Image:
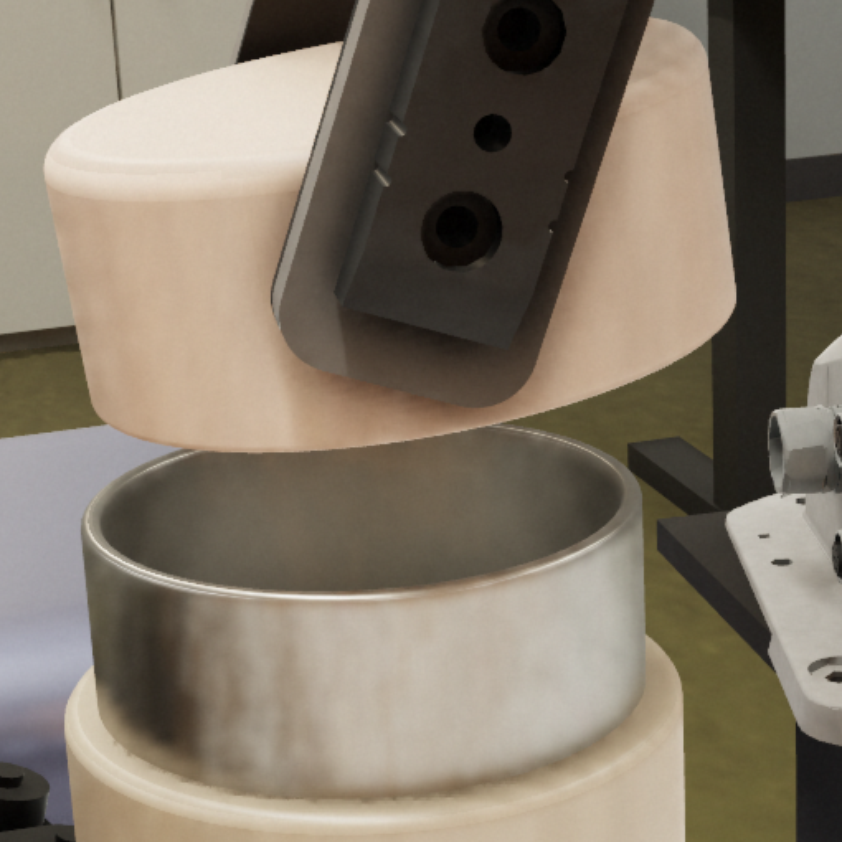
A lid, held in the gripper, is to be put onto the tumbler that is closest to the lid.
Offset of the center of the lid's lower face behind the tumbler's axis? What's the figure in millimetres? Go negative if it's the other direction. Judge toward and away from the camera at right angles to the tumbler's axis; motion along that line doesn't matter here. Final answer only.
-0.1
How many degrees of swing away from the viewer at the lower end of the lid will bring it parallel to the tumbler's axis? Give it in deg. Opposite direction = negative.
-1
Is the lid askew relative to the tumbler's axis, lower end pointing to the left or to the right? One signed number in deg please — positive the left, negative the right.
-6
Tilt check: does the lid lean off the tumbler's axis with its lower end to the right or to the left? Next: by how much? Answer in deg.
6° right
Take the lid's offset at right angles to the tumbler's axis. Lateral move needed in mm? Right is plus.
-5.9 mm
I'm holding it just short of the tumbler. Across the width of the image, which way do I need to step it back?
To the left.
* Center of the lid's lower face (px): x=409, y=343
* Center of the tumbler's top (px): x=358, y=496
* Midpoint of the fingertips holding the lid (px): x=336, y=272
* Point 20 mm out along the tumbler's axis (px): x=347, y=303
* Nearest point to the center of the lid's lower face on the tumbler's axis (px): x=349, y=346
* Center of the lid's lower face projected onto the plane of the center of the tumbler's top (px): x=417, y=493
